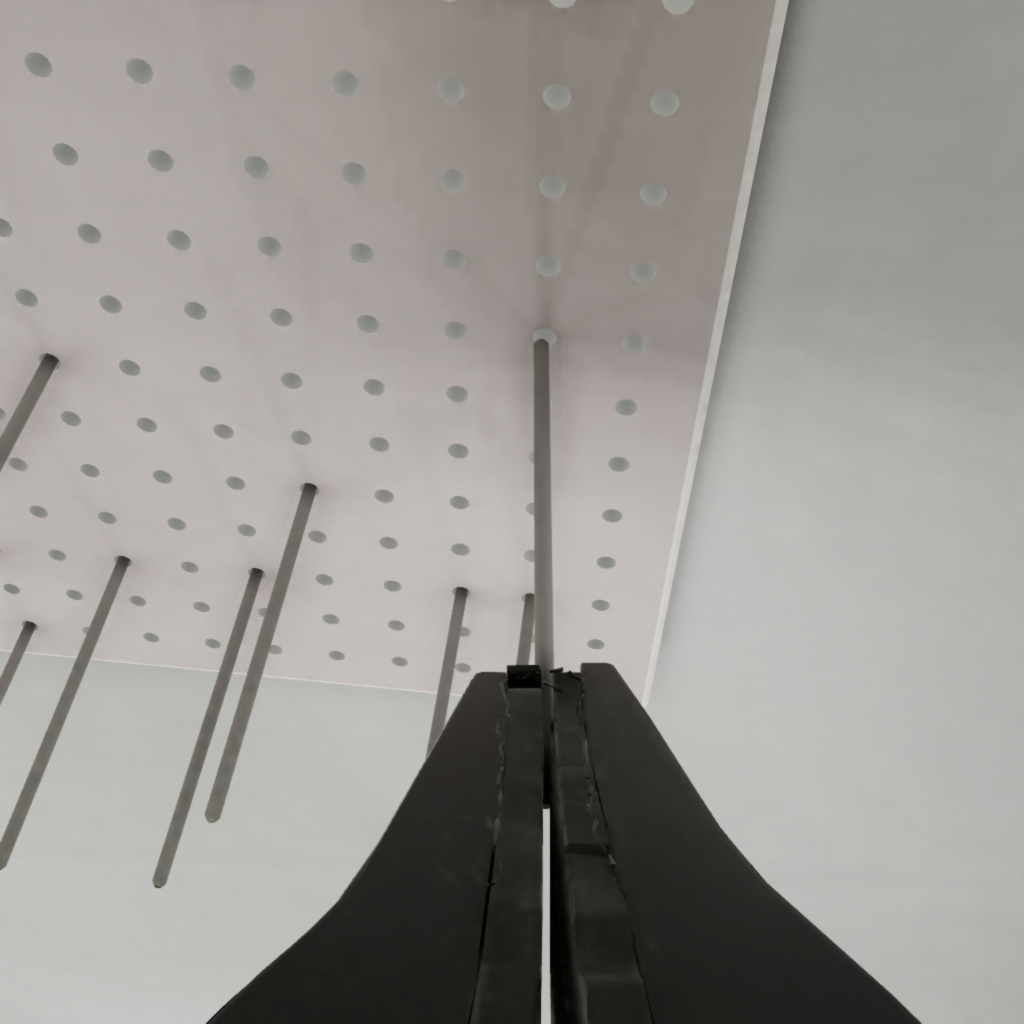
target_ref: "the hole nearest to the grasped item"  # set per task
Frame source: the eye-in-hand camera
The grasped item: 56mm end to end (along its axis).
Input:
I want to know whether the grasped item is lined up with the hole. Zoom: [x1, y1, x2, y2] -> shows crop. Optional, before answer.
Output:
[370, 270, 670, 570]
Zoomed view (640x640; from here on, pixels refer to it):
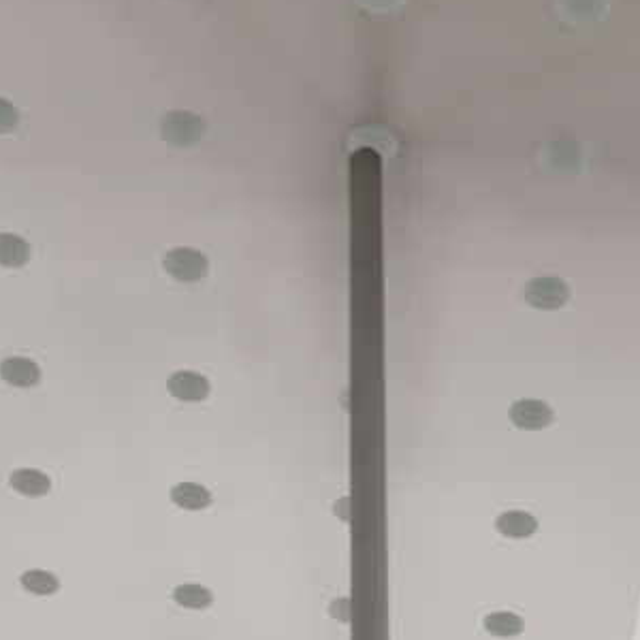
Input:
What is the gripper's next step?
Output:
Tilt the grasped item's tail end 6° to the left, pivoting on its leading end. Then push it straight in.
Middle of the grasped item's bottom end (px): [365, 152]
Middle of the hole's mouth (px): [371, 143]
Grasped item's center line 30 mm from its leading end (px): [369, 611]
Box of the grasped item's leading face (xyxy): [348, 140, 381, 165]
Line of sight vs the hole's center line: 42°
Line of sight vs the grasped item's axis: 42°
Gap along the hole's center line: 0.001 m
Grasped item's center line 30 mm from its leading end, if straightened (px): [298, 605]
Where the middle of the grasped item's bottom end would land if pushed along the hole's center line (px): [366, 142]
